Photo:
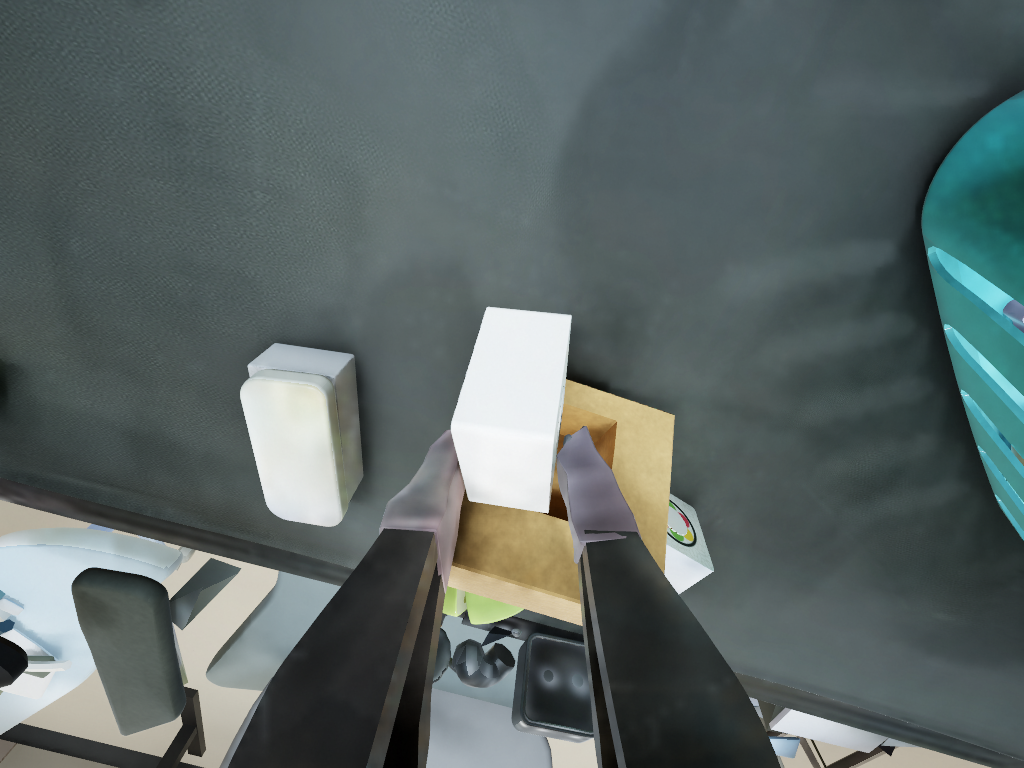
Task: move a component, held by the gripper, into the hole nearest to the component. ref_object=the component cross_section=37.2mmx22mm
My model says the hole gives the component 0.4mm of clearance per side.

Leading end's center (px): (519, 448)
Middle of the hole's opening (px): (577, 462)
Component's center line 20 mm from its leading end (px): (518, 408)
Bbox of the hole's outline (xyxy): [530, 400, 618, 532]
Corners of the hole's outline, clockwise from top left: (554, 400), (618, 421), (603, 532), (530, 509)
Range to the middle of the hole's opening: 15.0 cm
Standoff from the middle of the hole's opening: 9.6 mm
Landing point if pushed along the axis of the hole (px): (512, 459)
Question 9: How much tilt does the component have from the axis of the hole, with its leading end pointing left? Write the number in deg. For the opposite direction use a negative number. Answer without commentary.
-14
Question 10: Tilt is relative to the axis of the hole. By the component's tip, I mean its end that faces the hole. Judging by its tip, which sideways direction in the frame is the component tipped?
Right
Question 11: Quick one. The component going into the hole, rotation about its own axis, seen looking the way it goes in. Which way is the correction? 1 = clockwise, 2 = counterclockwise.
1
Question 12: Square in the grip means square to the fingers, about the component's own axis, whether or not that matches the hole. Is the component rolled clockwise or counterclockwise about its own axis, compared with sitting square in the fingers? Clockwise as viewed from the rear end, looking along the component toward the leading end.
Clockwise
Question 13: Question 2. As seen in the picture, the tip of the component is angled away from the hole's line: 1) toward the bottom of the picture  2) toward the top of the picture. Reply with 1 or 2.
1
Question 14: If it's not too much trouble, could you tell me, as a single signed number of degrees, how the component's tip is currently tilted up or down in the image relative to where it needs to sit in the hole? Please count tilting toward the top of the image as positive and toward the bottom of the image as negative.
-9°
